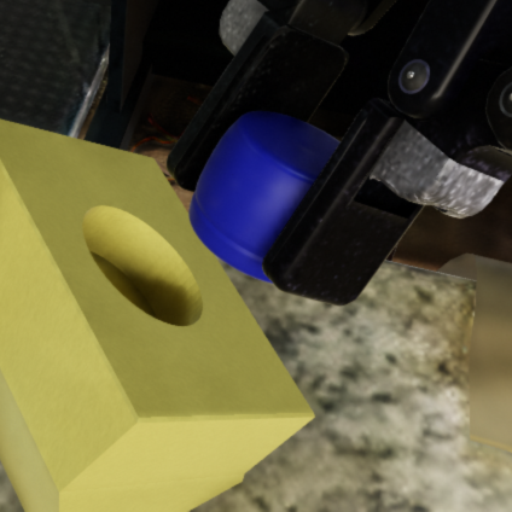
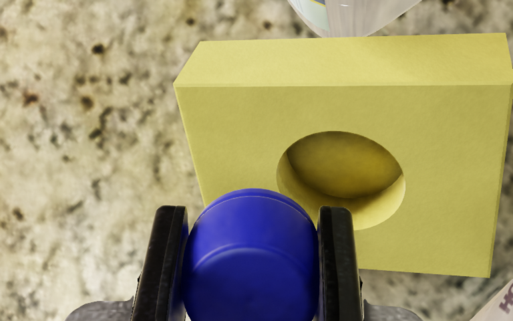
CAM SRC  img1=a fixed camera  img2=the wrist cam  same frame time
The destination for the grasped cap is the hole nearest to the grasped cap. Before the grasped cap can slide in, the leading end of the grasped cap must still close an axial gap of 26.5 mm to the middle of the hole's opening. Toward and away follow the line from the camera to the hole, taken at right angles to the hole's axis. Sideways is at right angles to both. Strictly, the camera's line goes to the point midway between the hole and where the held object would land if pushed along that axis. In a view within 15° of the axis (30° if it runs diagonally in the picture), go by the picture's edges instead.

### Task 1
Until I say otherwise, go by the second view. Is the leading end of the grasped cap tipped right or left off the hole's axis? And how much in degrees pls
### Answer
8° left
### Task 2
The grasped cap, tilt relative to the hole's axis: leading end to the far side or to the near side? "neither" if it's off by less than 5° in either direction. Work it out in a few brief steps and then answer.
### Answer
Leading end at (255, 240)
20 mm back along its center line: (250, 292)
If it were straight, that would be at (233, 307)
The difference has a component of 15.3 px to the near side
At about 2.93 px/mm, that's 15.3 / 2.93 = 5.2 mm
Its back end leans asin(5.2 / 20) = 15° that way, so its leading end points to the far side
So: Far side
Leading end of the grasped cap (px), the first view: (253, 243)
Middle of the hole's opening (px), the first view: (144, 264)
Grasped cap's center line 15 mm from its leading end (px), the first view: (286, 182)
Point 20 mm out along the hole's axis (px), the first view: (203, 205)
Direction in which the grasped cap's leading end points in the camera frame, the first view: [-0.36, 0.79, 0.50]
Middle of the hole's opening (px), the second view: (339, 183)
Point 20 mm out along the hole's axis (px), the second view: (329, 236)
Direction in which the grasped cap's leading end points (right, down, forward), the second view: [0.04, -0.42, 0.91]
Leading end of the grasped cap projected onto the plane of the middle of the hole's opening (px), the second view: (277, 171)
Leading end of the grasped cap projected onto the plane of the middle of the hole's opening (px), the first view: (168, 323)
